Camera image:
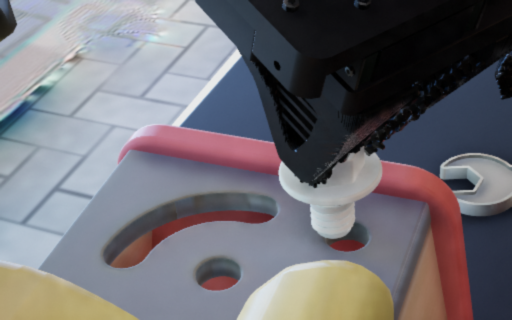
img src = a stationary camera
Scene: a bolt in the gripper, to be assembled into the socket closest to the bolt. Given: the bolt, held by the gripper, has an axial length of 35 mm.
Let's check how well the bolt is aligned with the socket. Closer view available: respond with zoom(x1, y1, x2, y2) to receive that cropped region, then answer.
zoom(270, 170, 390, 290)
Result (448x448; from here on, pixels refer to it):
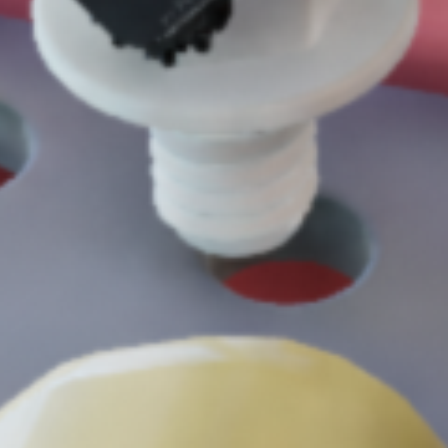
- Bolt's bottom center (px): (237, 209)
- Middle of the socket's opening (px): (287, 244)
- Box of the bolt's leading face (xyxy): [164, 162, 311, 258]
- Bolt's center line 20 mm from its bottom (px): (227, 39)
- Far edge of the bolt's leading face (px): (236, 162)
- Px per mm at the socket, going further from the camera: 7.2
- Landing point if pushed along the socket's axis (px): (239, 239)

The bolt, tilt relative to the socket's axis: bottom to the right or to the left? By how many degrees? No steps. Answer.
Right, 1°

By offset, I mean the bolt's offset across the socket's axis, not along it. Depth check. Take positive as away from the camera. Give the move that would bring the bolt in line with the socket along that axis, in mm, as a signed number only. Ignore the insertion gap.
-1.0

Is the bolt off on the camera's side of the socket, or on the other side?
the other side
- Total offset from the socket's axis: 4.6 mm
